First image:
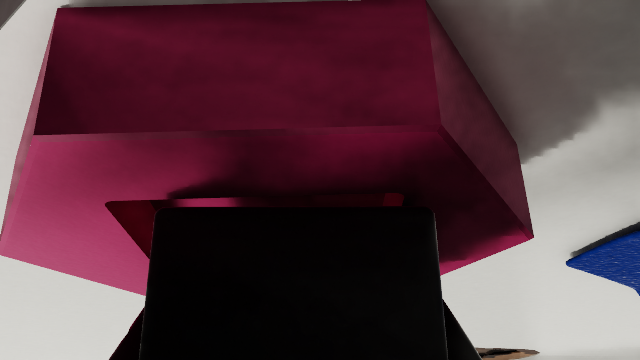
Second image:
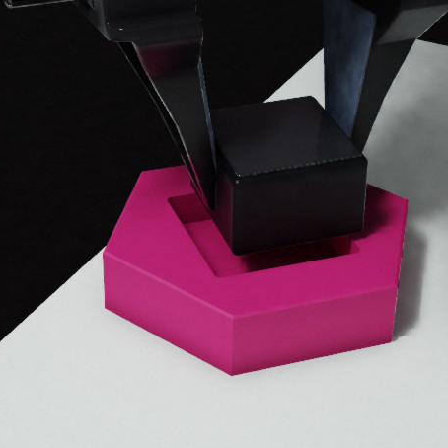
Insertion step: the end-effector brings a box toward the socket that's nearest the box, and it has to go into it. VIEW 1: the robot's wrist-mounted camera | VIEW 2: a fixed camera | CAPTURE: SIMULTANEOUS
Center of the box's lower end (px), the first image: (297, 248)
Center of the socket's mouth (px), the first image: (266, 247)
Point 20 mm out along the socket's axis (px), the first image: (265, 342)
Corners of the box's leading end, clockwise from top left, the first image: (153, 203), (435, 202), (397, 279), (200, 280)
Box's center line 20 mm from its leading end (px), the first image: (297, 347)
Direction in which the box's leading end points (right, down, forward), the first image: [-0.01, -0.91, 0.41]
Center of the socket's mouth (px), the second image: (261, 224)
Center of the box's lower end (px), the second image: (274, 209)
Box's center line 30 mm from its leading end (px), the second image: (276, 135)
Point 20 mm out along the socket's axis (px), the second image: (263, 174)
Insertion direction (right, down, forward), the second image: [-0.03, 0.83, 0.56]
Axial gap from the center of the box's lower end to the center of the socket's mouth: 2 mm
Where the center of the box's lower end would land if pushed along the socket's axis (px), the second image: (274, 214)
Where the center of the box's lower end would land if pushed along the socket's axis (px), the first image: (297, 239)

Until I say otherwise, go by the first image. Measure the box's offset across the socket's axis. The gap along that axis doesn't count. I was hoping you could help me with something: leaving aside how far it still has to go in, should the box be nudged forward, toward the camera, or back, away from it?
back

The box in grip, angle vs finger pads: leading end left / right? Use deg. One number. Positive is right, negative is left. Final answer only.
0

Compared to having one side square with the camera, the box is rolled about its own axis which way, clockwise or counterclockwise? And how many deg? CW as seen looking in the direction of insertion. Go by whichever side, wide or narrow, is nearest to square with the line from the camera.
Counterclockwise, 1°

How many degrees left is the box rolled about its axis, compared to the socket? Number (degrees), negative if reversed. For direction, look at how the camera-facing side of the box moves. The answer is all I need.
-1

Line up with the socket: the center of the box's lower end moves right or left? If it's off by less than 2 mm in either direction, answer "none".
Left

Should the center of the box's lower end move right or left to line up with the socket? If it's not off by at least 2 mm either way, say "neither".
Left

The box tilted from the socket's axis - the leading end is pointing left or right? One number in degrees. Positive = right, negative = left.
1

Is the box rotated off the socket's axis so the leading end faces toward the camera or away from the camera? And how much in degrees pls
Toward, 1°
